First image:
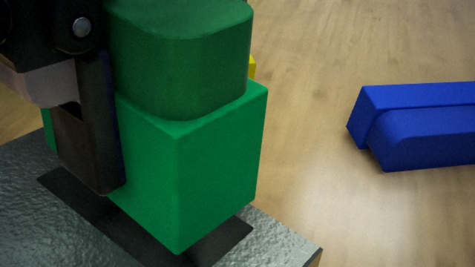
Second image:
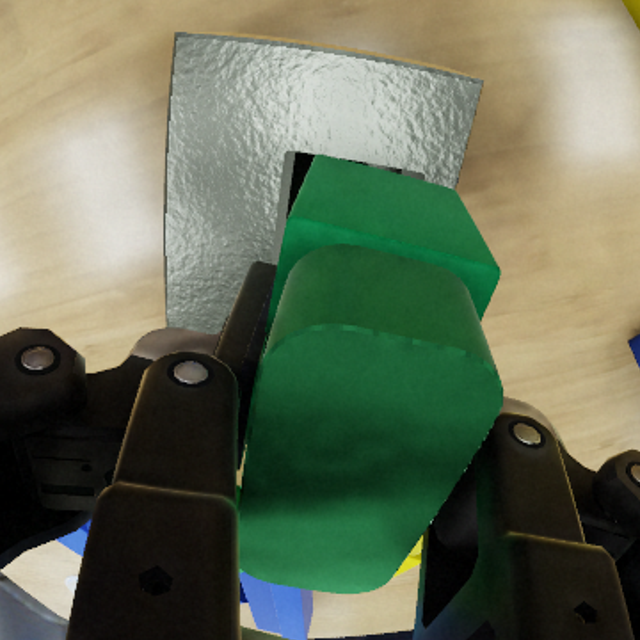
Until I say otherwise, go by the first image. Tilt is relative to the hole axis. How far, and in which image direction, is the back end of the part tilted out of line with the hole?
2.1° to the left
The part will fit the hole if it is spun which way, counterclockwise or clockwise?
counterclockwise
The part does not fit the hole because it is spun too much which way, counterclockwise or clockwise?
clockwise
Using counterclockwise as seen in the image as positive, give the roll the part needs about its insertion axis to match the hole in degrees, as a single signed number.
4.1
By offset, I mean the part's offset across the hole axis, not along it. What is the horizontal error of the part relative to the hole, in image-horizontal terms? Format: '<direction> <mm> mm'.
right 2 mm
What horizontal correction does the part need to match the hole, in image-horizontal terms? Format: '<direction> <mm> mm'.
left 2 mm
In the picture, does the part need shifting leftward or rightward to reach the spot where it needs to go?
It needs shifting leftward.
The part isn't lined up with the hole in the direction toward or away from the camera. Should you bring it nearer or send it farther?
Nearer
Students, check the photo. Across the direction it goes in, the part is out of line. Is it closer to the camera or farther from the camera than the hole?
Farther
